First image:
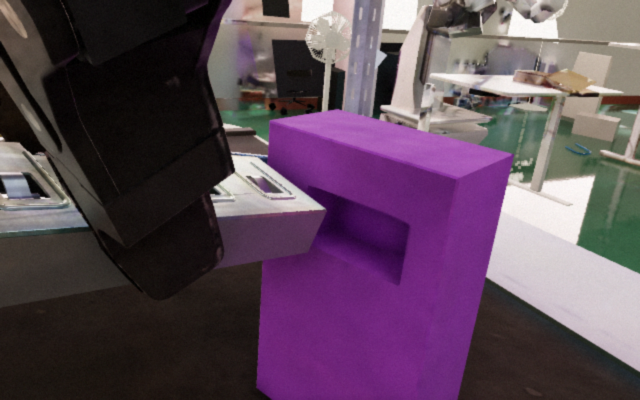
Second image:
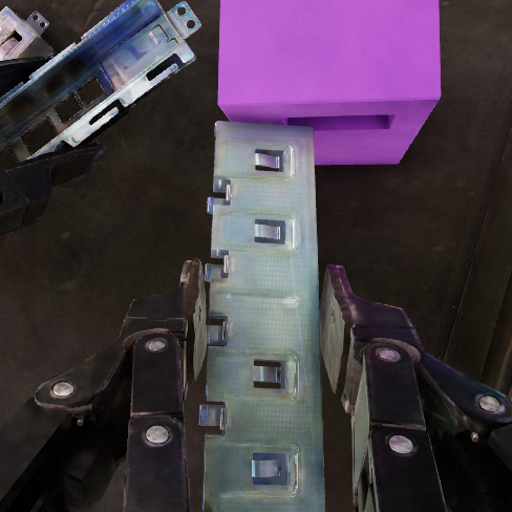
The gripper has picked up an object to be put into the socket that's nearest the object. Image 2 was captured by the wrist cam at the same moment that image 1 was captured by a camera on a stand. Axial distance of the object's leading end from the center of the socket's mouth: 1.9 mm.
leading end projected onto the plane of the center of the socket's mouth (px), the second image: (262, 124)
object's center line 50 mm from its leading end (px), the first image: (136, 212)
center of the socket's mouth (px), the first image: (351, 232)
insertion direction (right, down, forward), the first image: [0.65, -0.23, 0.72]
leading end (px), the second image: (262, 129)
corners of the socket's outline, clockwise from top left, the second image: (280, 117), (395, 114), (389, 129), (285, 131)
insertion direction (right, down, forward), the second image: [0.02, -0.99, 0.11]
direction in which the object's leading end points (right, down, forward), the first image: [0.60, -0.04, 0.80]
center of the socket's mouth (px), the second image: (336, 123)
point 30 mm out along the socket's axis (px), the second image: (337, 214)
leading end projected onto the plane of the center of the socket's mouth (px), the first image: (288, 201)
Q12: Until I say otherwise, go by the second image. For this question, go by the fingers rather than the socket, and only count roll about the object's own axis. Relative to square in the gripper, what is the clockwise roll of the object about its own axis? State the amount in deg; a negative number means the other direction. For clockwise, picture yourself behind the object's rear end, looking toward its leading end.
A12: 4
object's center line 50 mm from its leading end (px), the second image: (258, 279)
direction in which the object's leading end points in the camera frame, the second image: [0.04, -0.95, 0.32]
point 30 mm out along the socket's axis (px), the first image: (273, 267)
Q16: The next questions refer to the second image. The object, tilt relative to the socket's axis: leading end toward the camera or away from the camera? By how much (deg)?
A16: away, 12 deg
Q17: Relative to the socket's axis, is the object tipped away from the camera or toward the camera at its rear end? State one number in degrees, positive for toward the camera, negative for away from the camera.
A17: 12
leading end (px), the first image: (283, 203)
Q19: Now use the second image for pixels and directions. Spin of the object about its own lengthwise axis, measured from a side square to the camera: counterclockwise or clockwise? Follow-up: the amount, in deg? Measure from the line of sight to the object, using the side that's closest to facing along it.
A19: clockwise, 6 deg
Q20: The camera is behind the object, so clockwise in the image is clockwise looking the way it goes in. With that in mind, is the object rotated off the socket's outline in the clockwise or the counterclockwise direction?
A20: It's rotated off in the clockwise direction.
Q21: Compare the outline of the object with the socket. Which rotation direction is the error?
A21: Clockwise
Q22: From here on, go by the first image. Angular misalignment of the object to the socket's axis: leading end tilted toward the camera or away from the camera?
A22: away
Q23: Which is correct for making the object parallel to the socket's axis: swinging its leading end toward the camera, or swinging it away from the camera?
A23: toward
